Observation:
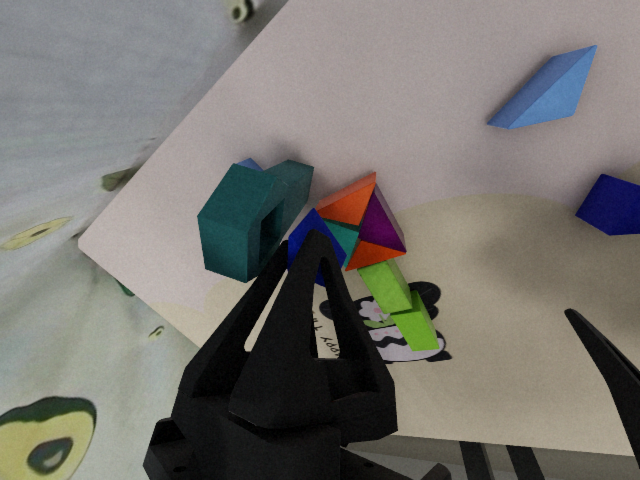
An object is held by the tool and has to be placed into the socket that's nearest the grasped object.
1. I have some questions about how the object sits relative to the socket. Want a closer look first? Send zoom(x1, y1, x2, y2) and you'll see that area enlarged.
zoom(230, 160, 360, 290)
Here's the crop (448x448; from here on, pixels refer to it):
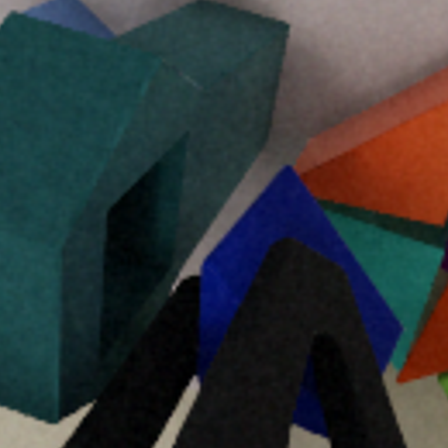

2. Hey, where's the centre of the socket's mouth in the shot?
(145, 243)

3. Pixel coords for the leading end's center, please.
(240, 272)

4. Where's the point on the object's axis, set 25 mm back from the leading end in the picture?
(383, 328)

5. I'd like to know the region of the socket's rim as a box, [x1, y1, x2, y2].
[98, 129, 189, 364]

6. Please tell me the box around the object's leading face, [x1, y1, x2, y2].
[195, 161, 284, 385]

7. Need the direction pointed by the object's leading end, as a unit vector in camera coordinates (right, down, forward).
[-0.91, -0.35, 0.21]

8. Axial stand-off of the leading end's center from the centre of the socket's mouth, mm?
15.9 mm

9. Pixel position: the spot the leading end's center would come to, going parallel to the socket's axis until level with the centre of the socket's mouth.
(149, 243)

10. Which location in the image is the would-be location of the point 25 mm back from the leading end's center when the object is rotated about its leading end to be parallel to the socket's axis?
(386, 319)

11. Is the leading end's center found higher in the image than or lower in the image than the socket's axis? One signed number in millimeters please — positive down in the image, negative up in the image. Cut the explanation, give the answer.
-0.3

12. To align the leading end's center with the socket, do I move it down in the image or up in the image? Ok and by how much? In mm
Down, 0.3 mm

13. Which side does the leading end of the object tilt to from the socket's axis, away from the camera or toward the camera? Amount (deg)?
Away, 7 degrees

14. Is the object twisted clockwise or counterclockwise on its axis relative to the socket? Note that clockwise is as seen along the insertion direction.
Counterclockwise
